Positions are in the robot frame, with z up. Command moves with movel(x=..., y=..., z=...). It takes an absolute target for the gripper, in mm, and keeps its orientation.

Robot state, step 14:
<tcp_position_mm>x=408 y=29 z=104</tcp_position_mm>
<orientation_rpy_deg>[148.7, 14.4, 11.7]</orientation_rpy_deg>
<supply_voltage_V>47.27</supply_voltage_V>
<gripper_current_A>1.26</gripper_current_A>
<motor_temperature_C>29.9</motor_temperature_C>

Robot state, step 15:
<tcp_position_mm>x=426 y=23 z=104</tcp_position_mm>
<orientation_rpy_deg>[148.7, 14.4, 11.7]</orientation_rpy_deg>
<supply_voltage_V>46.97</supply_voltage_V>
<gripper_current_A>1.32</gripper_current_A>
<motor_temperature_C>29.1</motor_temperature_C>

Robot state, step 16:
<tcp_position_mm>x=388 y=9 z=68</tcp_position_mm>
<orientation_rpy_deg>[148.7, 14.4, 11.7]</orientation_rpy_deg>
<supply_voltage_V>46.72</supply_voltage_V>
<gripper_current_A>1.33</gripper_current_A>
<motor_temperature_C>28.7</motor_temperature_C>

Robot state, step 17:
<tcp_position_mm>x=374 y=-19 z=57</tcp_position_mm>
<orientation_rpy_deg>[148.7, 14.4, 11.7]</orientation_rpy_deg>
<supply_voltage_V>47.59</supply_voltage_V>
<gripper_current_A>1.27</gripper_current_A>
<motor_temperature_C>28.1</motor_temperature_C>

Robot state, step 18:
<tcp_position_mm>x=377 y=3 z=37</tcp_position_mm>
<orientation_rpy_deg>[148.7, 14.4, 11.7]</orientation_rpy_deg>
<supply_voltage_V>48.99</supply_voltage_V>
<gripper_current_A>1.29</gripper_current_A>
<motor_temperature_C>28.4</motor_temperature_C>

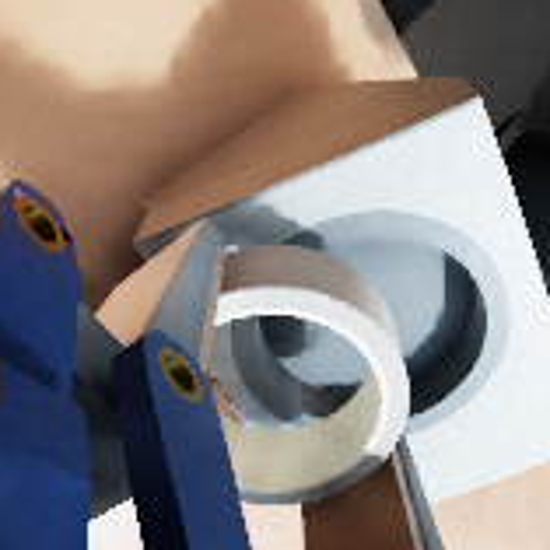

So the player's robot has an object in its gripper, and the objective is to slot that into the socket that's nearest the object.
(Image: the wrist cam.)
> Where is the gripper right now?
x=377 y=3 z=37
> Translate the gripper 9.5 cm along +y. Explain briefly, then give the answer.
Now at x=377 y=3 z=37
Move by x=0 y=95 z=0
x: 377 + 0 = 377
y: 3 + 95 = 98
z: 37 + 0 = 37
Answer: movel(x=377, y=98, z=37)
